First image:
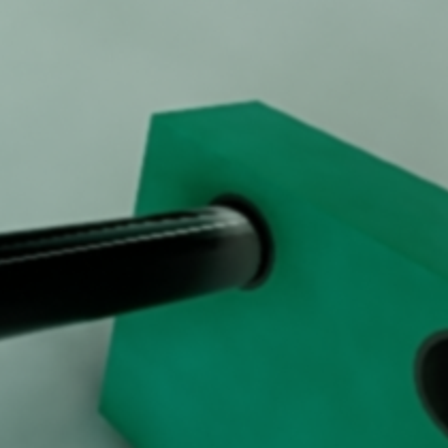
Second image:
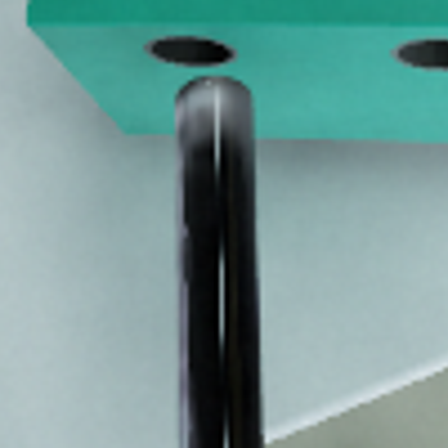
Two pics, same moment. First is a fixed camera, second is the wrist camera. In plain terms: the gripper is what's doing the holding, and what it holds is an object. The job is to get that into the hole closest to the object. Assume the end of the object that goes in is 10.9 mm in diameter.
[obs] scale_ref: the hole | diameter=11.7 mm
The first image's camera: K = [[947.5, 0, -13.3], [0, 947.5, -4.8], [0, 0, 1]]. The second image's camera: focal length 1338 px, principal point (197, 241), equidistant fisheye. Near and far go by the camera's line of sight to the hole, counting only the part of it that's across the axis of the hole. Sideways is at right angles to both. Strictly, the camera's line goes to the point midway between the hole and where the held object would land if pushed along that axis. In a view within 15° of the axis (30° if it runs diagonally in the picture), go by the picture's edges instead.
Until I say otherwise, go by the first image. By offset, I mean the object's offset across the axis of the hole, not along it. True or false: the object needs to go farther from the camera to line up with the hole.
True
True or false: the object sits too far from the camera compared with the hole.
False
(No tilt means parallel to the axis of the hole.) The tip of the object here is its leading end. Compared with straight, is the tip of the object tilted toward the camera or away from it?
The tip is tilted 10° away from the camera.
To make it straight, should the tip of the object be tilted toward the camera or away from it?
The tip should be tilted 10° toward the camera.
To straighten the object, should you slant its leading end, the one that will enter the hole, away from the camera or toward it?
toward
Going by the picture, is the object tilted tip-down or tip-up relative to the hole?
tip-down
